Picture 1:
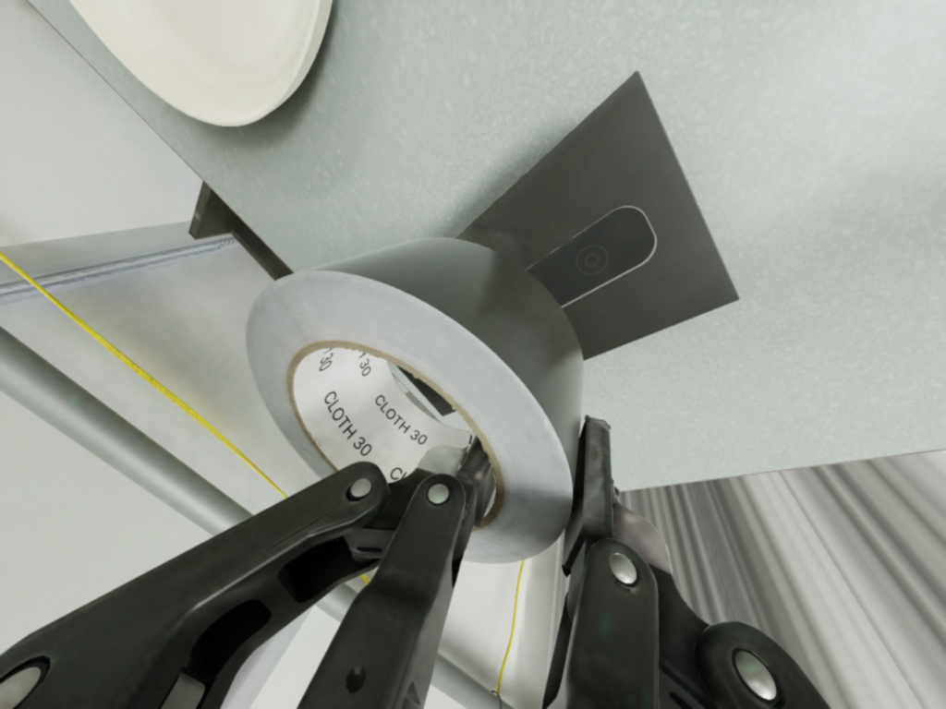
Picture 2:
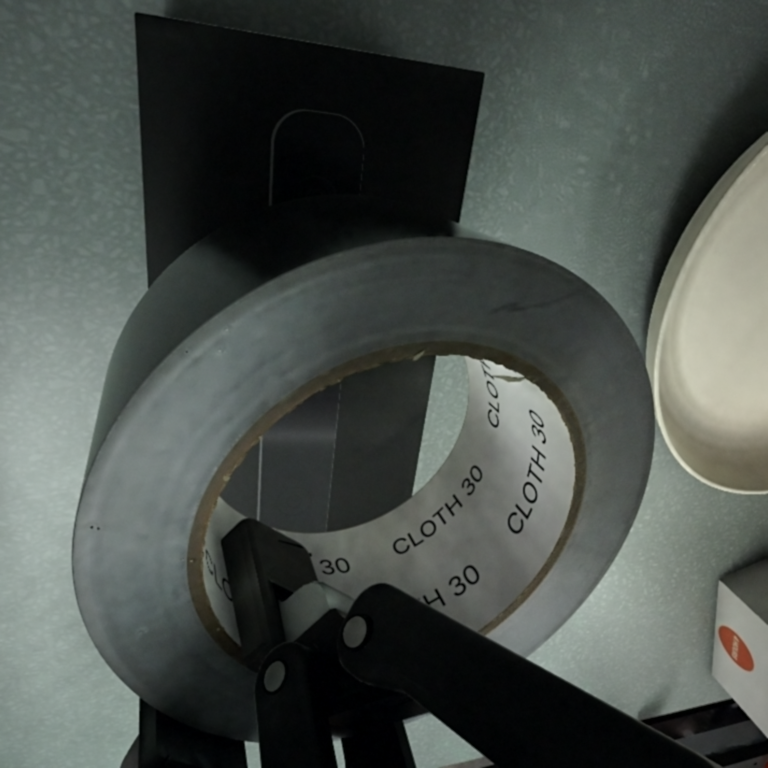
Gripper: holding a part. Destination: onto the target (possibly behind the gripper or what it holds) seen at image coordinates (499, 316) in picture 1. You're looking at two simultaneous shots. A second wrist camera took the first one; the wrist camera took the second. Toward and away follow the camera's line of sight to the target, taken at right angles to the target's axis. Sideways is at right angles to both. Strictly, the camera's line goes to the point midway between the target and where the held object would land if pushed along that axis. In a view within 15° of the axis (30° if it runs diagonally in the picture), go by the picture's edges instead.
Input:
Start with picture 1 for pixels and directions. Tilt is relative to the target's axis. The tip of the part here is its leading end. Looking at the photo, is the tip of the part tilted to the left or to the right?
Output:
To the right.

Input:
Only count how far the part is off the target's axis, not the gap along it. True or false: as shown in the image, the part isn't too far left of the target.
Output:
False

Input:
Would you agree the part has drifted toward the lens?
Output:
No

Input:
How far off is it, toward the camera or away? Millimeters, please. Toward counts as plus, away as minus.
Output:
-7 mm
